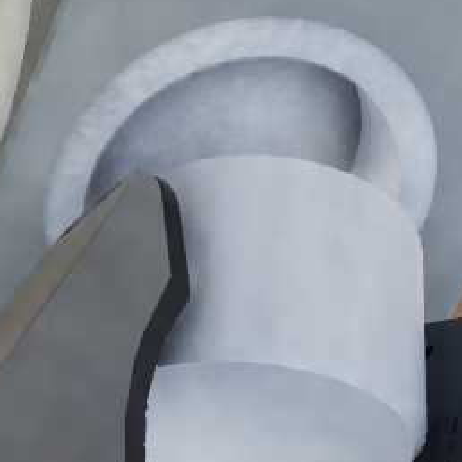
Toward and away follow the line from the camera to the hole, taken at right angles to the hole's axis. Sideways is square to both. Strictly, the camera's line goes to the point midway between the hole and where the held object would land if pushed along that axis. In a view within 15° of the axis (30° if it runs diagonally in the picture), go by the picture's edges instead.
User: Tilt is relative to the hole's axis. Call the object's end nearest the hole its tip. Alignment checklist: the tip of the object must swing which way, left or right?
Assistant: left

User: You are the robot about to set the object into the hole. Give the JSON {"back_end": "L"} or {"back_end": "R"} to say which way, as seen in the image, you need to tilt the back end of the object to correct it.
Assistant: {"back_end": "R"}

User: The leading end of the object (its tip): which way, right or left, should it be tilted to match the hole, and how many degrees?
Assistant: Left, 24°

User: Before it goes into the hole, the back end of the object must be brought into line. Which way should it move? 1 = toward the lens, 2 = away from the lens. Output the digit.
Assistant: 1

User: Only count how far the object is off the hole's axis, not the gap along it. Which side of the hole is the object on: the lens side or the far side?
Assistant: the far side

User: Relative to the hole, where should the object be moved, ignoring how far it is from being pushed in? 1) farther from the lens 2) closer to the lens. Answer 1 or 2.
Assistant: 2

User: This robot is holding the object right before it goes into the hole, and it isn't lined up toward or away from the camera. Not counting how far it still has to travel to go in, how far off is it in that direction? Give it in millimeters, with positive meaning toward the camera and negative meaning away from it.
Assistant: -0.7 mm
